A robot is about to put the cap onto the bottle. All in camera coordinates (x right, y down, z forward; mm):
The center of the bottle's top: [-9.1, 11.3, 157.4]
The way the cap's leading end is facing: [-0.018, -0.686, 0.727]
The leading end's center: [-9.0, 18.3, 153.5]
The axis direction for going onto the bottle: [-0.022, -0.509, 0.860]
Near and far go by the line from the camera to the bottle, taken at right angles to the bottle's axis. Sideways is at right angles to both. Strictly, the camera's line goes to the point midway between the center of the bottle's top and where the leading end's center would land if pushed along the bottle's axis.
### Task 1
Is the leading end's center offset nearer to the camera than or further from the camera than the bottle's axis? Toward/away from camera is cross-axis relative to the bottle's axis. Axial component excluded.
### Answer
Further
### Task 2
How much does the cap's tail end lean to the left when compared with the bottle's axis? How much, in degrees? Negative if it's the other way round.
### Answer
-0.7
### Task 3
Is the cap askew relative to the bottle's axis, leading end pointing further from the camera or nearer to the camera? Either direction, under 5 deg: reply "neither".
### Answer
Nearer
